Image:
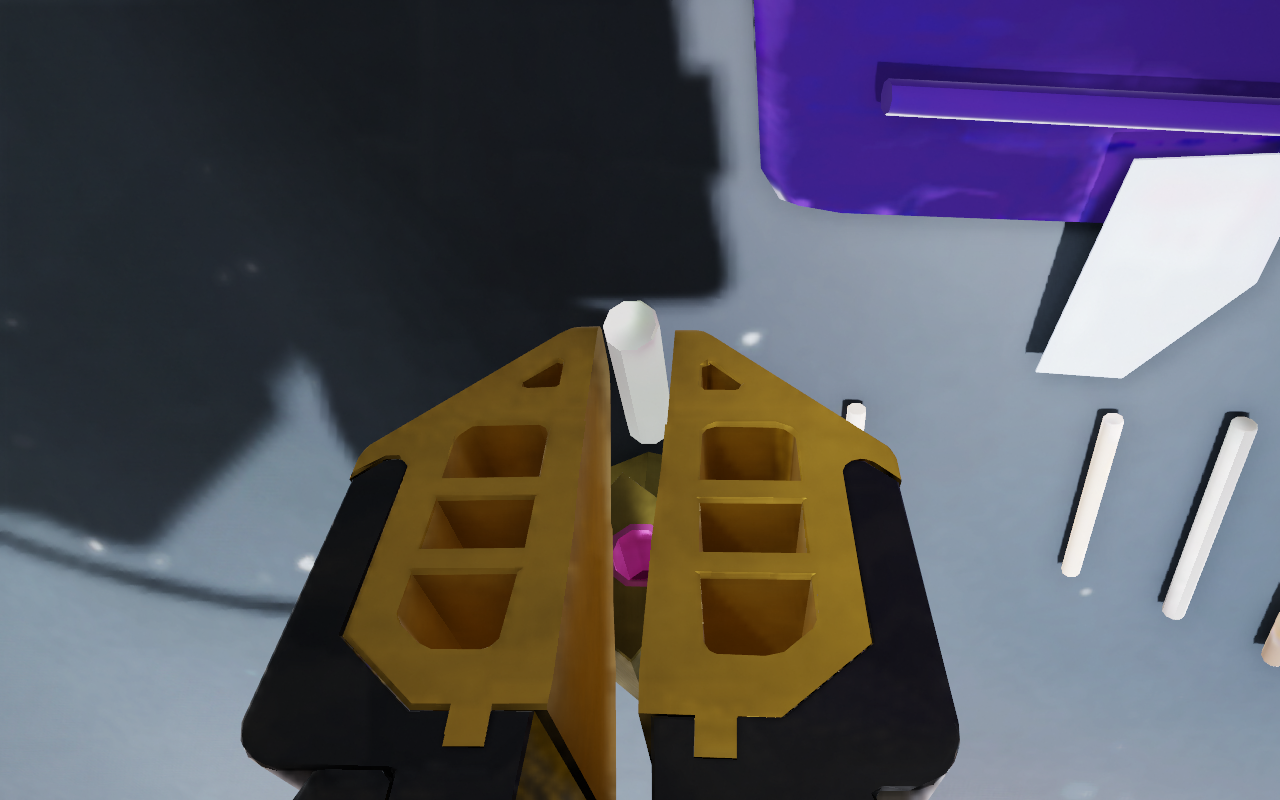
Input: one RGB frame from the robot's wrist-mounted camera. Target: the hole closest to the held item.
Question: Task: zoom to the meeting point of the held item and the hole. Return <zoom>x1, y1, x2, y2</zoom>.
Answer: <zoom>460, 280, 820, 640</zoom>
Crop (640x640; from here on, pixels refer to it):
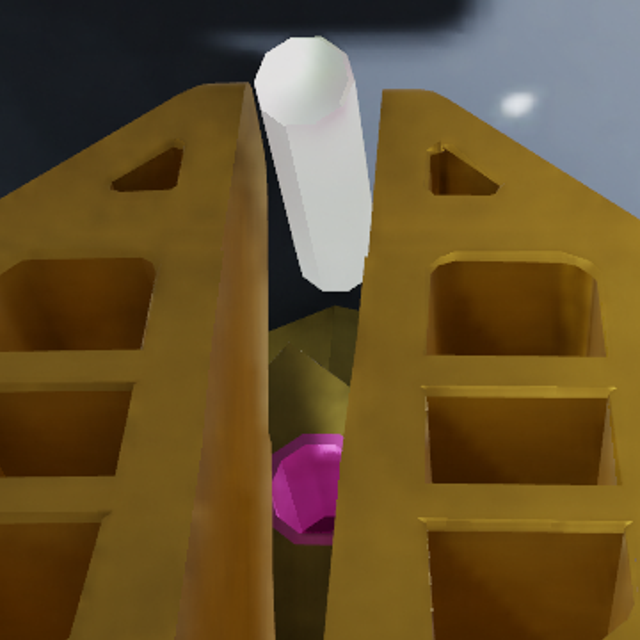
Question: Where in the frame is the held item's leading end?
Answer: (337, 254)
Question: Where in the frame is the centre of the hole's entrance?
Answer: (317, 488)
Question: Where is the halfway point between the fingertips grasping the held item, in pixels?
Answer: (324, 135)
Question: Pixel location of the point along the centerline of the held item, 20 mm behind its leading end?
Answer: (319, 160)
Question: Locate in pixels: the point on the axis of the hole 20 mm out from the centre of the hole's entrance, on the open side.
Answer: (295, 406)
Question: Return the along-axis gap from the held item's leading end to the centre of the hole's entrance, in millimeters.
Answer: 27.1
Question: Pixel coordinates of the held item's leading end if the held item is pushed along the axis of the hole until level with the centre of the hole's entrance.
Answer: (361, 382)
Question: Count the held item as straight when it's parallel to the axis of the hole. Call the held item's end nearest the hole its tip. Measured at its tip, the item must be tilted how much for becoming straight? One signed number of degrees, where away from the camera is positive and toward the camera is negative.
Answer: -6.6°
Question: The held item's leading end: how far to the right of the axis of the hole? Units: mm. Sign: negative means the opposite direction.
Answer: 6.2
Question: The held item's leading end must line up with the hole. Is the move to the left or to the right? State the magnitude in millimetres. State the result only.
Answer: 6.2 mm left
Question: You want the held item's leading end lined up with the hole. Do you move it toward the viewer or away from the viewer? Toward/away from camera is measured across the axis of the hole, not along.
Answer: toward
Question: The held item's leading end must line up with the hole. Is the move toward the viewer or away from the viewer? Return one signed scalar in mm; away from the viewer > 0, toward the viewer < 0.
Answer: -9.6
